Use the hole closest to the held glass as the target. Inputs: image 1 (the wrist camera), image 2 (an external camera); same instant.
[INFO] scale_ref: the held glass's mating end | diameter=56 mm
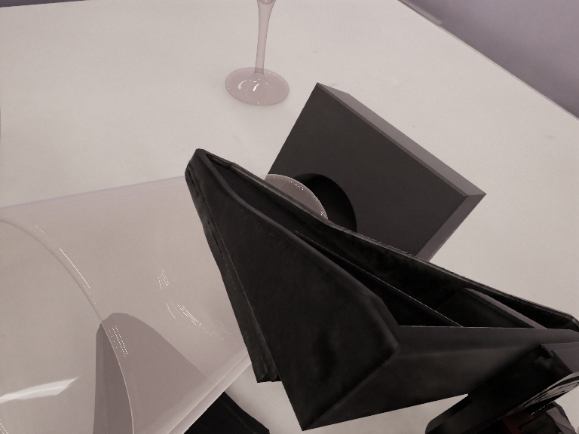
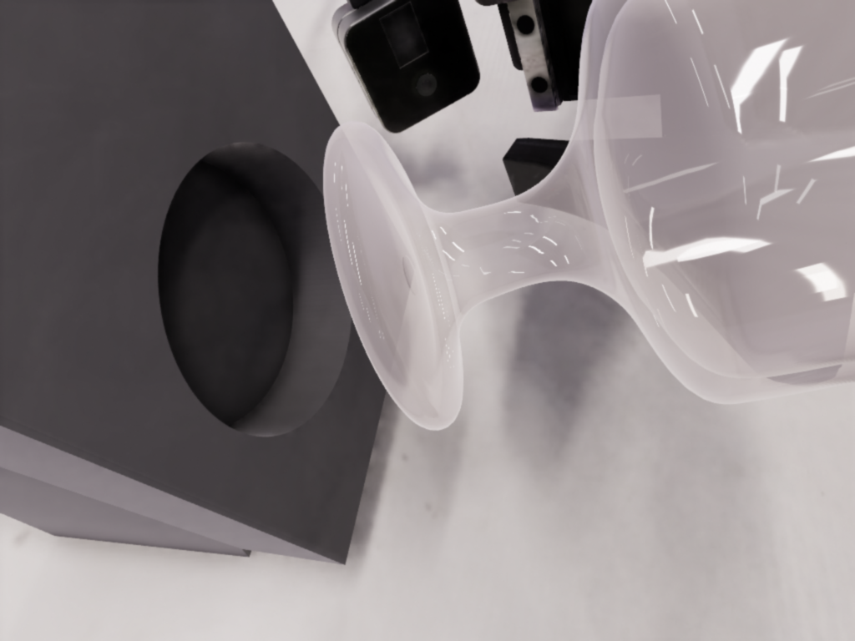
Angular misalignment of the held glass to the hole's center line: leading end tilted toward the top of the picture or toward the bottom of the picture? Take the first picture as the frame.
up
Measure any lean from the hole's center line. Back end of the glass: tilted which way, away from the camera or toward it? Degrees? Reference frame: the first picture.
Toward the camera, 11°
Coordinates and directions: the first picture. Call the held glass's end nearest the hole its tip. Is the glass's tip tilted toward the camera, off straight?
No.
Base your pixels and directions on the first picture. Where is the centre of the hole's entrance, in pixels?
(309, 227)
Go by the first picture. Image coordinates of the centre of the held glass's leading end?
(277, 231)
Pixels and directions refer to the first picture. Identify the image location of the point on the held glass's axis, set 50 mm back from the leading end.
(212, 266)
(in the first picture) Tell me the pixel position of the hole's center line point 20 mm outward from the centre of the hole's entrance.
(285, 230)
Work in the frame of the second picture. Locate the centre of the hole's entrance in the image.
(280, 290)
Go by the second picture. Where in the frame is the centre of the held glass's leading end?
(394, 280)
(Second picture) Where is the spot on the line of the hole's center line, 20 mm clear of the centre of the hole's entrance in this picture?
(367, 284)
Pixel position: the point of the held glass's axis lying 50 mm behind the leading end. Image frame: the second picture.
(681, 193)
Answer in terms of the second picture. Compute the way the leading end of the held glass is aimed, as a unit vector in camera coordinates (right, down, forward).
[-0.94, 0.26, 0.23]
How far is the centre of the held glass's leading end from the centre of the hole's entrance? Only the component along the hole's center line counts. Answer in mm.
25.7 mm
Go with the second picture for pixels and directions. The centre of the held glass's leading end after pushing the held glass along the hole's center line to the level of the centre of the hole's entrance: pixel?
(279, 289)
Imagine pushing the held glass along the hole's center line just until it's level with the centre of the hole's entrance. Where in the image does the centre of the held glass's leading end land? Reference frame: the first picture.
(309, 226)
